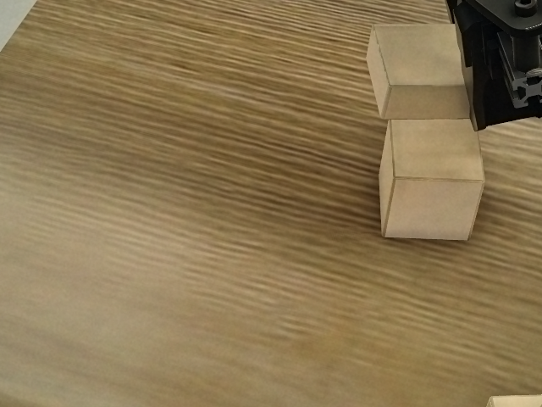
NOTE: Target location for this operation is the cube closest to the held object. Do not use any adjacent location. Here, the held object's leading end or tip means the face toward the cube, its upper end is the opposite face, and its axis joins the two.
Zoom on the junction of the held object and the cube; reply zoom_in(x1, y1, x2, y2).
zoom_in(292, 20, 542, 270)
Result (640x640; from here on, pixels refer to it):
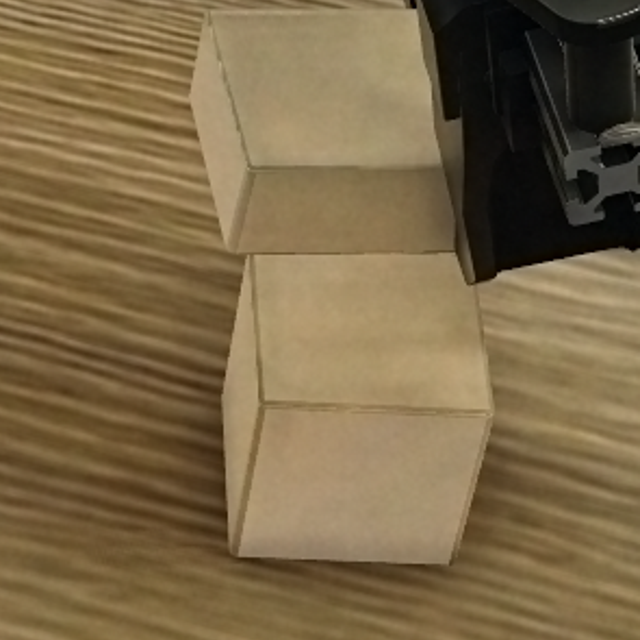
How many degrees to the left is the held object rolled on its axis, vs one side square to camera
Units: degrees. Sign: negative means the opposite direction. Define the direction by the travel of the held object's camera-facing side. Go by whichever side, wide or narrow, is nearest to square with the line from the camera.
-24
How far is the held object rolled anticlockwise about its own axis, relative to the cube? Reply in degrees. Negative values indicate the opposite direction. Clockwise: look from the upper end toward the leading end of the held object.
7
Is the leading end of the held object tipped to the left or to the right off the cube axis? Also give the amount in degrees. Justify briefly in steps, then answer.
Leading end at (448, 171)
10 mm back along its center line: (466, 110)
If it were straight, that would be at (462, 110)
The difference has a component of 3.8 px to the right
At about 8.44 px/mm, that's 3.8 / 8.44 = 0.5 mm
Its upper end leans asin(0.5 / 10) = 3° that way, so its leading end points to the left
=> left, 3 degrees
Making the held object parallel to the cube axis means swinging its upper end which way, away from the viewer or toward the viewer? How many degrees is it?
toward, 1 degree
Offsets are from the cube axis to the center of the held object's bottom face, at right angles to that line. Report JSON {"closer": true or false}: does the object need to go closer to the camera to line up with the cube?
{"closer": true}
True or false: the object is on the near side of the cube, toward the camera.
False
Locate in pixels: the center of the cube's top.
(368, 326)
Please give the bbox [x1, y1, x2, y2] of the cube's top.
[245, 241, 499, 415]
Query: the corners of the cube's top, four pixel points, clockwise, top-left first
(245, 241), (475, 251), (499, 415), (256, 405)
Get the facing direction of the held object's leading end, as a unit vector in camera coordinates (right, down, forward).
[-0.09, 0.66, 0.75]
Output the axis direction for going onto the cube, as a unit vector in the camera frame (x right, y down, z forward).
[-0.04, 0.66, 0.75]
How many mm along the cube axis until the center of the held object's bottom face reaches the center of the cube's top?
26.5 mm
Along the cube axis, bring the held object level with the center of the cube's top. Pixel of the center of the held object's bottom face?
(412, 322)
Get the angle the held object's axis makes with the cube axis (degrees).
3 degrees
